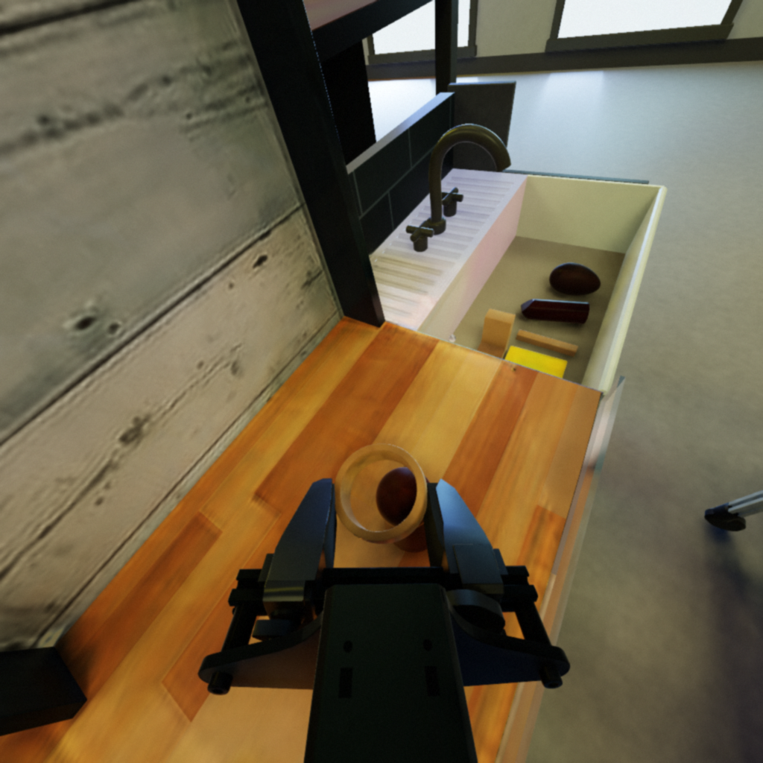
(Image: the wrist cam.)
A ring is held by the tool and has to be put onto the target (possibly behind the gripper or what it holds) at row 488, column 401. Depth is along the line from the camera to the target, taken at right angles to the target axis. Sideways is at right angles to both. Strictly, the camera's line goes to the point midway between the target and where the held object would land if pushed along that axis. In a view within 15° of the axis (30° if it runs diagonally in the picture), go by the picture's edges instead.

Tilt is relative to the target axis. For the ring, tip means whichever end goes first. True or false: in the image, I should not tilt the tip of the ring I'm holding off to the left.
False
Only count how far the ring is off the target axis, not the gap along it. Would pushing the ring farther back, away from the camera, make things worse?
No
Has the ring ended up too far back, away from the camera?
No
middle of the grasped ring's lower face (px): (384, 495)
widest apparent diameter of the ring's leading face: 91 px
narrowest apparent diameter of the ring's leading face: 85 px
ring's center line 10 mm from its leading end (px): (380, 491)
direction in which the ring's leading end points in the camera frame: [0.20, 0.49, 0.85]
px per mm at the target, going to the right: 2.1
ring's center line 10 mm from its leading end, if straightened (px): (381, 489)
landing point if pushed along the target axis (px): (385, 497)
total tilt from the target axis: 6°
